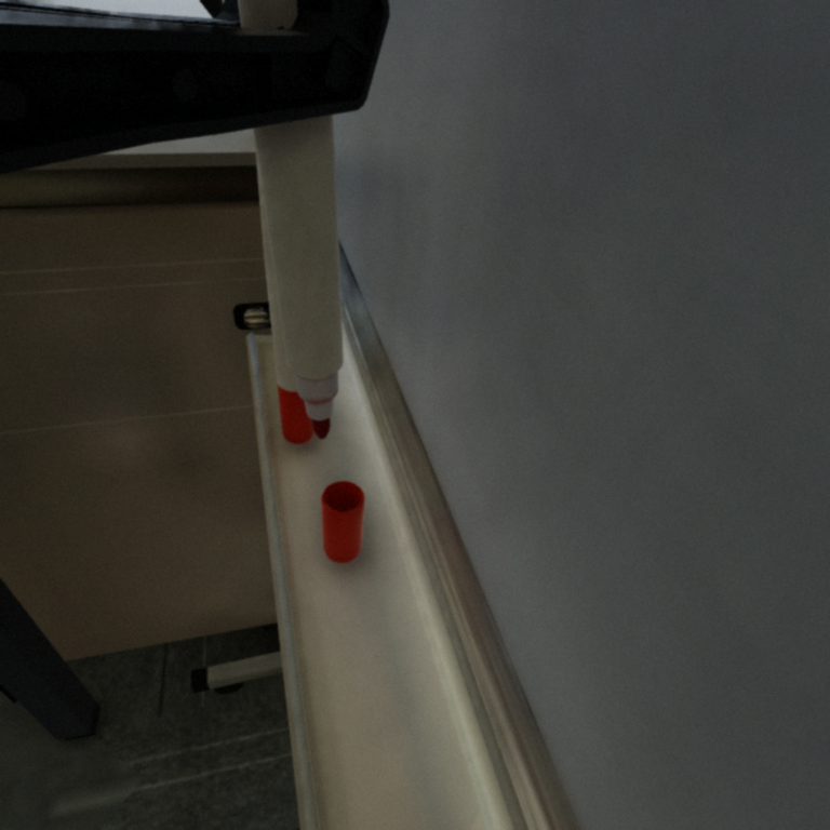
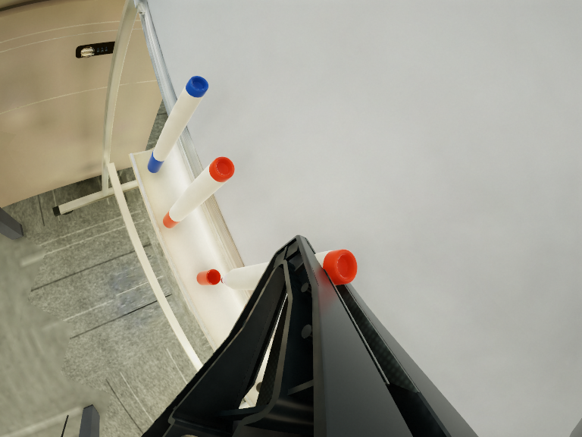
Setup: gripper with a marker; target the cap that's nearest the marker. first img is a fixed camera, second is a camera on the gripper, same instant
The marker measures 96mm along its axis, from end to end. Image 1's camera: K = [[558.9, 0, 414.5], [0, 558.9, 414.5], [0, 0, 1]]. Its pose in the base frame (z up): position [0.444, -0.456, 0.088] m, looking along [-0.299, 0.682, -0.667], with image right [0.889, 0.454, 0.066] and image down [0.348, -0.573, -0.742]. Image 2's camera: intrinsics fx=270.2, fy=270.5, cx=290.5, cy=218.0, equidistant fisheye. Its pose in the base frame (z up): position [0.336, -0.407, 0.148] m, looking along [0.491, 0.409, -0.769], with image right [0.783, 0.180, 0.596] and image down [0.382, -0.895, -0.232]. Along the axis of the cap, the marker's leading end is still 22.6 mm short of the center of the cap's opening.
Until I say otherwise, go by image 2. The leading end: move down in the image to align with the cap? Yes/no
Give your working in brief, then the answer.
Leading end at (222, 280), cap at (213, 277)
Gap along the axis ≈ 22.6 mm
Pushed straight in, it lands at (209, 281)
Its miss has a component of 4.1 px down in the image
Scale that way ≈ 1.53 px/mm
Offset = 4.1 / 1.53 = 2.7 mm
=> no
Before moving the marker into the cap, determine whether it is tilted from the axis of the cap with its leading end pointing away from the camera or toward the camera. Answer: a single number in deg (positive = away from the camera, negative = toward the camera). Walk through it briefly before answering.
If it were straight, the marker would be seen about 22° from end-on
It's seen about 21° from end-on
Its back end leans 22 - 21 = 1° toward the camera, so its leading end points away from the camera
=> 1
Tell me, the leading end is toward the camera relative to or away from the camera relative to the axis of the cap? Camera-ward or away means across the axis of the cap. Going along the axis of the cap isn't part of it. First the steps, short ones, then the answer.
Image 2: leading end at (222, 280), cap at (213, 277)
Image 1: leading end at (322, 437), cap at (343, 496)
Let g be the gap along the axis, d the offset away from image 2's camera, and s the offset downward in image 2
s ≈ 2.7 mm
In image 2 it looks 4.5 mm out along the axis: 0.35 g + 0.94 d - 0.02 s = 4.5
In image 1 it looks 12.9 mm out along the axis: 0.64 g - 0.15 d - 0.76 s = 12.9
Solving: g = 22.5 mm, d = -3.5 mm
=> toward
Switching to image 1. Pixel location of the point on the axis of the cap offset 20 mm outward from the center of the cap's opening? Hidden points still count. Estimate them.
(341, 439)
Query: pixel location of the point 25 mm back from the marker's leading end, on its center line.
(313, 342)
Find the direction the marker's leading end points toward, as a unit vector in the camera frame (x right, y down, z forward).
[-0.04, 0.74, 0.67]
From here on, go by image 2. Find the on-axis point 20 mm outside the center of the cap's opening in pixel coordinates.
(225, 275)
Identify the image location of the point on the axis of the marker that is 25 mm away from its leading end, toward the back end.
(239, 278)
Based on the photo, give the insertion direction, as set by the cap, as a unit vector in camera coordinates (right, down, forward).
[-0.60, 0.23, 0.77]
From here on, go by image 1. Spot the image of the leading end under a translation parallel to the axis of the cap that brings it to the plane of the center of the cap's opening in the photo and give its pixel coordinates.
(326, 503)
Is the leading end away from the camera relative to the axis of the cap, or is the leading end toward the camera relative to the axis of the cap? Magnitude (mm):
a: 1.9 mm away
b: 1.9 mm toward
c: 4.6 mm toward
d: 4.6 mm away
b
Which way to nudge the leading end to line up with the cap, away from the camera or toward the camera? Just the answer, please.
away
